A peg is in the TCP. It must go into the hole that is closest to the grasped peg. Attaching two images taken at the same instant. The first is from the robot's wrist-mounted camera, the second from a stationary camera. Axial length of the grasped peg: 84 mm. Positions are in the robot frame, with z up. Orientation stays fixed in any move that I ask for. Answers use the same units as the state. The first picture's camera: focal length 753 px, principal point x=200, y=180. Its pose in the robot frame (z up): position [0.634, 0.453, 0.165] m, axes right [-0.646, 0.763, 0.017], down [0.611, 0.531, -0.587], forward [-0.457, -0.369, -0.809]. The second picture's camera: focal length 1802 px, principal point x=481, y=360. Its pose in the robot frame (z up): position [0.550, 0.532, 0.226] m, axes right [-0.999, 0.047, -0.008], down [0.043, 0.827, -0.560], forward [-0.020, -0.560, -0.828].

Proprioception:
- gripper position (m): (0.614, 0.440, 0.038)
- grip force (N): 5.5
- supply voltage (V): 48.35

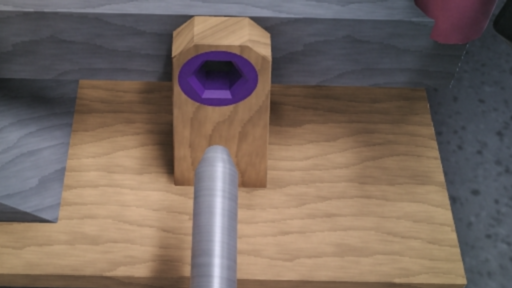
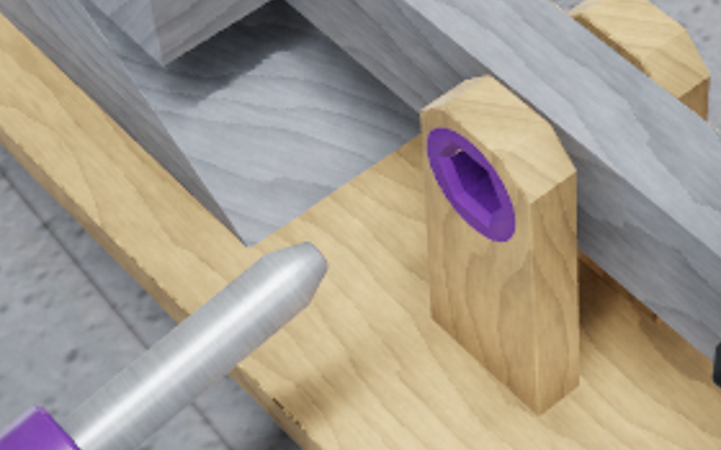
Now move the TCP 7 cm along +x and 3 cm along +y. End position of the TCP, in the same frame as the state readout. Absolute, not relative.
(0.684, 0.470, 0.038)
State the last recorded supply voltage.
48.35 V
